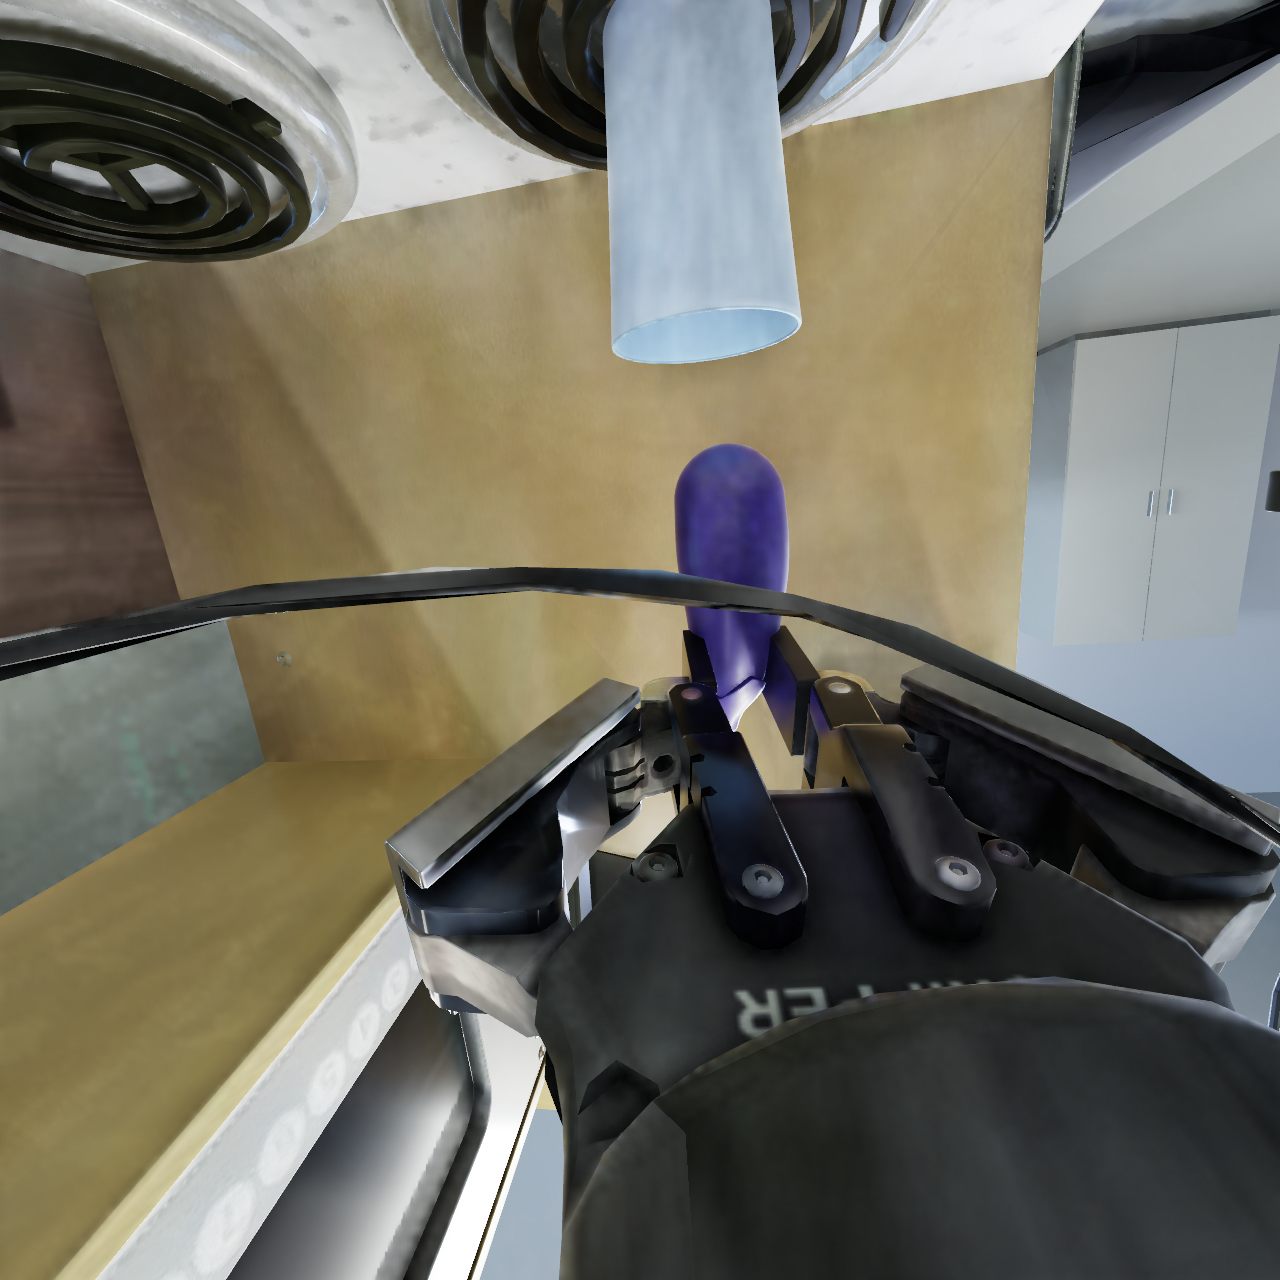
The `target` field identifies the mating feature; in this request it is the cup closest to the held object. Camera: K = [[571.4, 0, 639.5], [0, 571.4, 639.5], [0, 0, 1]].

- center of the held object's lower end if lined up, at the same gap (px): (711, 444)
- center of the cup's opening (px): (704, 339)
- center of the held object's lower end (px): (724, 443)
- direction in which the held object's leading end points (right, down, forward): [-0.10, -0.95, -0.31]
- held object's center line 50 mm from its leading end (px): (733, 621)
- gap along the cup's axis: 2.6 cm
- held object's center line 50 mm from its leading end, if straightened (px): (734, 624)
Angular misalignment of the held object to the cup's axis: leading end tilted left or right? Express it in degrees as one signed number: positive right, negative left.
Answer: 0
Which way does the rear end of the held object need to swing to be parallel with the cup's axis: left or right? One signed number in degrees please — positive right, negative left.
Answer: 0
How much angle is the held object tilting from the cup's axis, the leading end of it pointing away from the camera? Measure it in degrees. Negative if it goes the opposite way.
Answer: -4
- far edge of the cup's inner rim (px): (707, 360)
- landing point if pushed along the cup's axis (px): (718, 337)
